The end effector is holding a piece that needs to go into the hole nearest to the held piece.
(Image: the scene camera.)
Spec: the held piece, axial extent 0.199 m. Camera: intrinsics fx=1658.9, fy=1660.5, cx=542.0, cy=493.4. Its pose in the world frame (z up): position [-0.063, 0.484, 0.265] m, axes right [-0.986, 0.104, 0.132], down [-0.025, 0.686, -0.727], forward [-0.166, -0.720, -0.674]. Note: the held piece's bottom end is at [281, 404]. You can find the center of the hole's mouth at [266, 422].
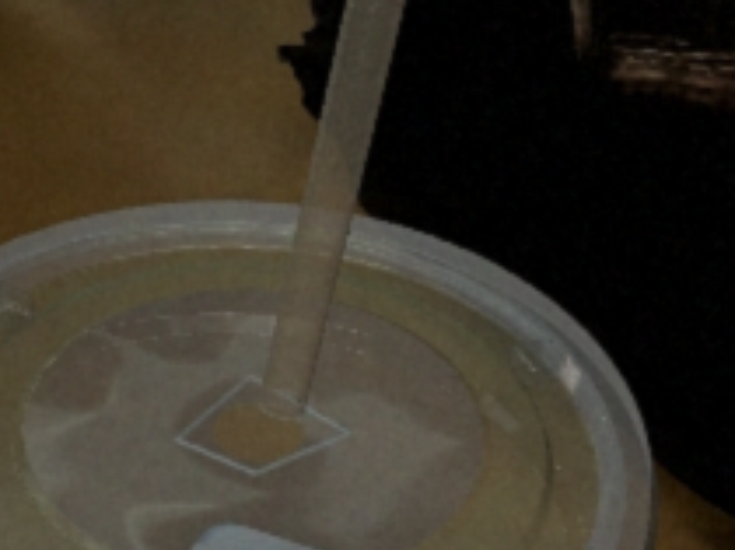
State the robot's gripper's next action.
Tilt the piece's top 8.6° left, pivoting on its bottom. Move the piece 2 mm left. Then guide it straight in.

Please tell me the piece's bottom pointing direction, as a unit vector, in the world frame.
[0.15, 0.01, -0.99]

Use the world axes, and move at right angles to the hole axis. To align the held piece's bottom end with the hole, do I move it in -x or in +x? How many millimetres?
+x, 2 mm

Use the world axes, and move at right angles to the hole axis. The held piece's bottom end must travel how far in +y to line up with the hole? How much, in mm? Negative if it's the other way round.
1

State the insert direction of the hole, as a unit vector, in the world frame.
[0.00, 0.00, -1.00]
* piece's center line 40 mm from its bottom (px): [346, 125]
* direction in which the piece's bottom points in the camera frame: [-0.28, 0.72, 0.63]
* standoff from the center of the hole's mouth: 2 mm
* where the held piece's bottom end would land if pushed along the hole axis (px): [281, 418]
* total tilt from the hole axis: 8.6°
